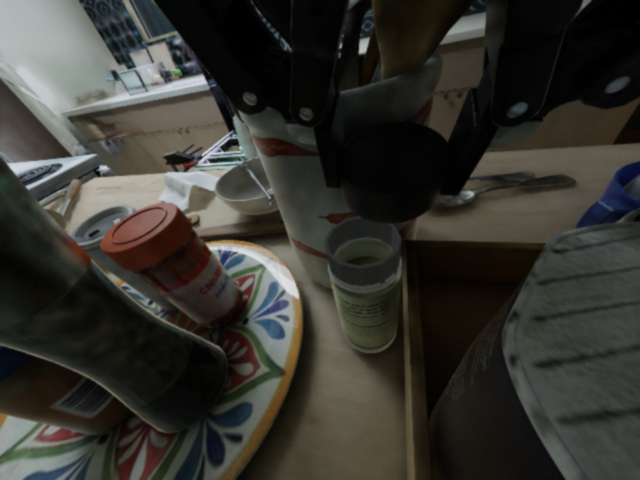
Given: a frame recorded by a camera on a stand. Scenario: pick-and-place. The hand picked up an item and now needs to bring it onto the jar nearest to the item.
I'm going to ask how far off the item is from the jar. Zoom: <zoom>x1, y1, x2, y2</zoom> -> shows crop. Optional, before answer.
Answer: <zoom>280, 100, 520, 340</zoom>
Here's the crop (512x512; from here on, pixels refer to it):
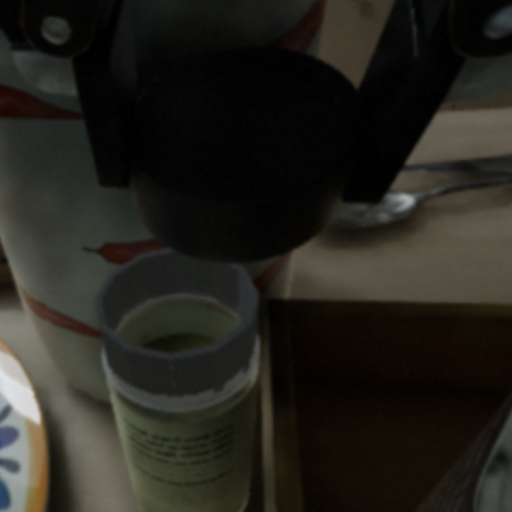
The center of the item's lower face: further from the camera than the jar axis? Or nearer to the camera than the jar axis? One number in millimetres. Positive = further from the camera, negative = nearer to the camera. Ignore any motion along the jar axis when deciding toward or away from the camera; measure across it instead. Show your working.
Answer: Bottom at (233, 181), jar at (173, 295)
Gap along the axis ≈ 27.1 mm
Pushed straight on, it lands at (231, 265)
Its miss has a component of 27.9 px further from the camera
Scale that way ≈ 2.41 px/mm
Offset = 27.9 / 2.41 = 11.6 mm
Final answer: +11.6
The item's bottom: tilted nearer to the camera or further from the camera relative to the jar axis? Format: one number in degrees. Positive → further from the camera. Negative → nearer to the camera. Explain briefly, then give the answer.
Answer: If it were straight, the item would be seen about 59° from end-on
It's seen about 44° from end-on
Its rear end leans 59 - 44 = 15° nearer to the camera, so its bottom points further from the camera
Final answer: +15
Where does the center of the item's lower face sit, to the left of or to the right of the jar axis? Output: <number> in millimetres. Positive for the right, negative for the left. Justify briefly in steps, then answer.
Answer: Bottom at (233, 181), jar at (173, 295)
Gap along the axis ≈ 27.1 mm
Pushed straight on, it lands at (231, 265)
Its miss has a component of 59.9 px to the right
Scale that way ≈ 3.7 px/mm
Offset = 59.9 / 3.7 = 16.2 mm
Final answer: +16.2
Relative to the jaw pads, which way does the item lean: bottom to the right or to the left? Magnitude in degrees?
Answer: Right, 2 deg
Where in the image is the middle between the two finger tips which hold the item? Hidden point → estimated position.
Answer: (232, 170)
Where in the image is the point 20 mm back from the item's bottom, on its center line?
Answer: (239, 114)
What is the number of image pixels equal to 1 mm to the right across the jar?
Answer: 3.7
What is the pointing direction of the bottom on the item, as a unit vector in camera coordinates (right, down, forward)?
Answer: [0.18, 0.51, 0.84]
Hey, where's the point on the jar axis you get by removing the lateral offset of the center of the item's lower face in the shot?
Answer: (165, 213)
